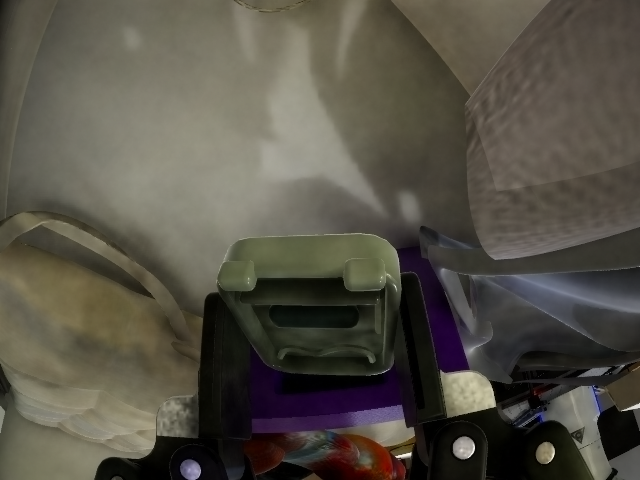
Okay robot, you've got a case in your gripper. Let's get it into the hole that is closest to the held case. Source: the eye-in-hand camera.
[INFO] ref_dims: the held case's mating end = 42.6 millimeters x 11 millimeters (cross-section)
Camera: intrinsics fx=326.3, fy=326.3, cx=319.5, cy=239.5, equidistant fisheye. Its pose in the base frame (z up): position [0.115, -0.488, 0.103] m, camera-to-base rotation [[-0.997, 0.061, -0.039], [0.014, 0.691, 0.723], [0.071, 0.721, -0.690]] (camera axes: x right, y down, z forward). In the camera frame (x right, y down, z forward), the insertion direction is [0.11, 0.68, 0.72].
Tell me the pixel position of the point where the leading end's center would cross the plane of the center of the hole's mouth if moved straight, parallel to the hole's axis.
[334, 375]
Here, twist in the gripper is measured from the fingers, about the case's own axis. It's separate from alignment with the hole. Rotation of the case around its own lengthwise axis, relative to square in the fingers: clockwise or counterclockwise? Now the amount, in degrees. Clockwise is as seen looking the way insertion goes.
Clockwise, 9°
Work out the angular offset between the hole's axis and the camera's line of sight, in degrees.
20°
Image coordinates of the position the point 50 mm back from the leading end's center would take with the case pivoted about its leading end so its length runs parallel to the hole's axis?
[313, 277]
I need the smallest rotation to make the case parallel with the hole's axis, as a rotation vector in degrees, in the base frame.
[-3, 0, -1]
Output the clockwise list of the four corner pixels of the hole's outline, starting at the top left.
[274, 366], [383, 353], [389, 382], [274, 394]
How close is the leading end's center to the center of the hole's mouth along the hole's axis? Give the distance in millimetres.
14 mm
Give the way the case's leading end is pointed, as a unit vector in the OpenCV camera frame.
[0.13, 0.71, 0.69]
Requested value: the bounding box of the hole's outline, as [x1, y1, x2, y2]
[274, 353, 389, 394]
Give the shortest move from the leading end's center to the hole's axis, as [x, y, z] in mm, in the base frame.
[1.6, 0.2, -0.2]
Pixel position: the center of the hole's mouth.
[330, 375]
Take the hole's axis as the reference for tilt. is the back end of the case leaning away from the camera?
yes
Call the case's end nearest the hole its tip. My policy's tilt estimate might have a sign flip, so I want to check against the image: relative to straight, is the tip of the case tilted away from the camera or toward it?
The tip is tilted toward the camera.
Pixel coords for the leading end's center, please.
[331, 362]
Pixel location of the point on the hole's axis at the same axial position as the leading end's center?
[326, 362]
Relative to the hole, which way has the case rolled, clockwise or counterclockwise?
Clockwise
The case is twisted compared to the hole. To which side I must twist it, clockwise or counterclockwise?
Counterclockwise
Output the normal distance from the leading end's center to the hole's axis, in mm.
2 mm
